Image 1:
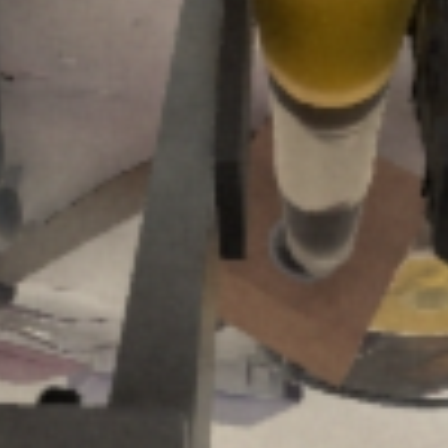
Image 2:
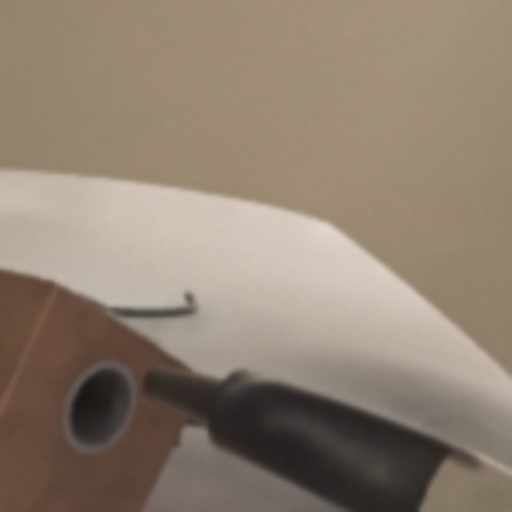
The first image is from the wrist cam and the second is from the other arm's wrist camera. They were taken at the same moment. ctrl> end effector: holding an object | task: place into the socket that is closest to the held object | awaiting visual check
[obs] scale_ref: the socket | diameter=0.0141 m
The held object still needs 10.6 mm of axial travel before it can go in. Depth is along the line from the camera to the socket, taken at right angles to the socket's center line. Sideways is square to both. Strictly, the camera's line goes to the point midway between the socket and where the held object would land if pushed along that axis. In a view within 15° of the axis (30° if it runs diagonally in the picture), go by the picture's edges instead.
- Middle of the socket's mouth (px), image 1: [305, 245]
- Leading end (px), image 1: [319, 263]
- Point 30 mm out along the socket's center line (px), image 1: [323, 188]
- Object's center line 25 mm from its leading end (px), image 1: [321, 215]
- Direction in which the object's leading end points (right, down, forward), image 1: [0.05, 0.54, 0.84]
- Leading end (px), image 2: [154, 382]
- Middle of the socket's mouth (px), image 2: [101, 407]
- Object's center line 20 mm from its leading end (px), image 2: [276, 426]
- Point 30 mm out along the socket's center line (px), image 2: [259, 476]
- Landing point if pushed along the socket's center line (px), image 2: [98, 362]
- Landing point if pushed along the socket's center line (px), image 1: [312, 281]
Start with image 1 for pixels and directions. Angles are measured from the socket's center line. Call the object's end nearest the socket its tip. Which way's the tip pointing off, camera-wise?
Away from the camera.
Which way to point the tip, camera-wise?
Toward the camera.
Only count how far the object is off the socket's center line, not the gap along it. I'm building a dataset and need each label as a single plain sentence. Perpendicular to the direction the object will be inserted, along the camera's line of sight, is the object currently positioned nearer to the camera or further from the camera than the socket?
It is positioned nearer to the camera.
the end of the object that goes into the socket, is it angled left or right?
right
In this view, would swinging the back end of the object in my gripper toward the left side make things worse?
Yes
